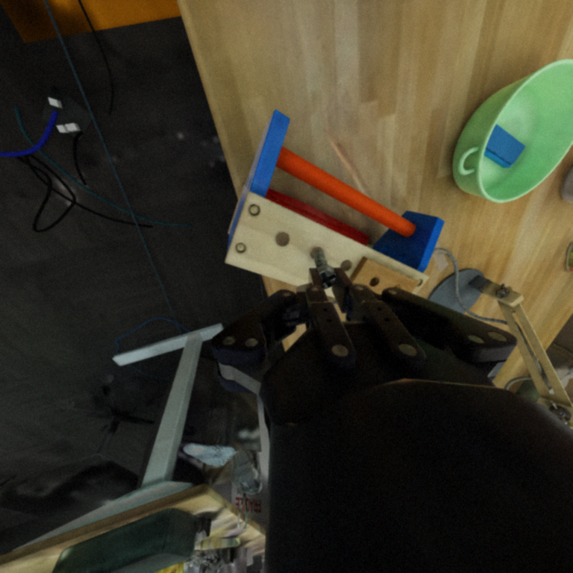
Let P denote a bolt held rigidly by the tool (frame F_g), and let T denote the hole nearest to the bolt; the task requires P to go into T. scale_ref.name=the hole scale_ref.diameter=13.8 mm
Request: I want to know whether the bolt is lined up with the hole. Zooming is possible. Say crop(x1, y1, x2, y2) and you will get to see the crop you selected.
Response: crop(270, 210, 370, 310)
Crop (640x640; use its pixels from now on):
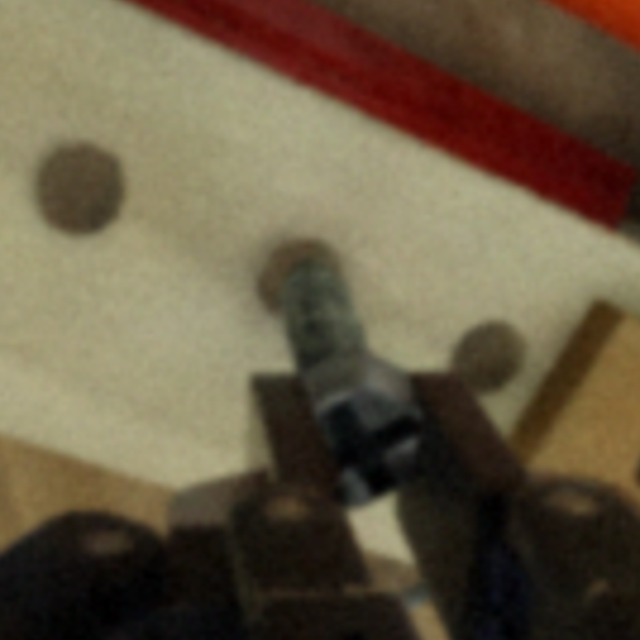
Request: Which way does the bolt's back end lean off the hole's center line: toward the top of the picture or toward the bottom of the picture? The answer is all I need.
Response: Down
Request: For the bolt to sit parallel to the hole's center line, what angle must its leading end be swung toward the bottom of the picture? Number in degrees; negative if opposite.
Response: 5
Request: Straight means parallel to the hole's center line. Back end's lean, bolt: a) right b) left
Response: b
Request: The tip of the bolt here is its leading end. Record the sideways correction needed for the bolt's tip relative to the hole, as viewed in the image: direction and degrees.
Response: Left, 12°
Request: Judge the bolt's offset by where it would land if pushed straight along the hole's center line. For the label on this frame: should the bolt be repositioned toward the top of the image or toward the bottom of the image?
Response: Bottom
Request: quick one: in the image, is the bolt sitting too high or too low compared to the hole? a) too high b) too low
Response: a
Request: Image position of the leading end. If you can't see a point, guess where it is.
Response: (307, 277)
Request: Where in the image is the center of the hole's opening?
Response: (301, 280)
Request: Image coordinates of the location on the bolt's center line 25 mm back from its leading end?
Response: (330, 351)
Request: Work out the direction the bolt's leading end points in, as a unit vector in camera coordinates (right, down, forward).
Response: [0.00, -0.57, 0.82]
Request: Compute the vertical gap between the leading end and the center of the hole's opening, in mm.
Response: 4.7
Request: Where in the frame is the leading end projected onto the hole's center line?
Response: (311, 290)
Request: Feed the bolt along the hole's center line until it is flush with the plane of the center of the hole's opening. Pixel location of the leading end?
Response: (297, 267)
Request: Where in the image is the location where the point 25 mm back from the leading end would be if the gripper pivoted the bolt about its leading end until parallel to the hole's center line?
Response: (366, 336)
